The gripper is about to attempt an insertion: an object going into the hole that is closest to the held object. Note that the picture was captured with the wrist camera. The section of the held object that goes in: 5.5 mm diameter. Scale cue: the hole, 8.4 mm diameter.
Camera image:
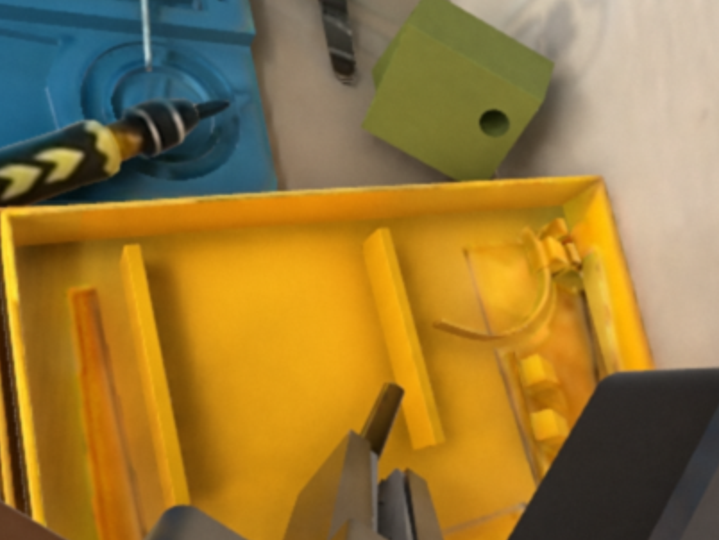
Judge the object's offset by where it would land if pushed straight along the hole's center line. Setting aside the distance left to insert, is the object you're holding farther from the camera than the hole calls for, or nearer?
Farther
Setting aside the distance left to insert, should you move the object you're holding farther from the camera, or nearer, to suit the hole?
Nearer
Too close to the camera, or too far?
Too far.
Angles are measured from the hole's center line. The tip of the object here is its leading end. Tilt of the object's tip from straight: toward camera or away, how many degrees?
Toward, 14°
